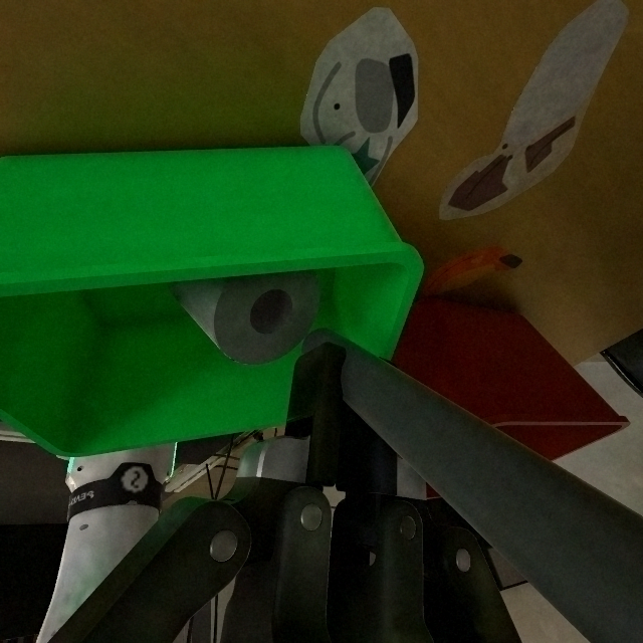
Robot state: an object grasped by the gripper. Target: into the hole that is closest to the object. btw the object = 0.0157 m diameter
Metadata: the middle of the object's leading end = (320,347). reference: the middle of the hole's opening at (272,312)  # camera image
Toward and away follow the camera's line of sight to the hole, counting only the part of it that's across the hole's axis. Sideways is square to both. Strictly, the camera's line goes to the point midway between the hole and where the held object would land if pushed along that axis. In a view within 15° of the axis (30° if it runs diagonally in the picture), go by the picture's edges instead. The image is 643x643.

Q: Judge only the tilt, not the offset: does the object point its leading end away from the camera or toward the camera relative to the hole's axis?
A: away
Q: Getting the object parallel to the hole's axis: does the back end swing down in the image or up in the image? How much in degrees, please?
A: 0°
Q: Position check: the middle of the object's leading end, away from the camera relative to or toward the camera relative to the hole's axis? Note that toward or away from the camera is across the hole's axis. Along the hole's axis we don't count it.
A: away
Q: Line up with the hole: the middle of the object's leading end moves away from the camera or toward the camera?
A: toward
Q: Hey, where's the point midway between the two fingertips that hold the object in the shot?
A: (345,360)
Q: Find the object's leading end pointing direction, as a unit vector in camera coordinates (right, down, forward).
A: [-0.37, -0.22, 0.90]
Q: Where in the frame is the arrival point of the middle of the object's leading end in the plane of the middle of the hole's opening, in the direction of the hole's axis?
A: (305,335)
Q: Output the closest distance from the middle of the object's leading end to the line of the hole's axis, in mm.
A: 20.4 mm
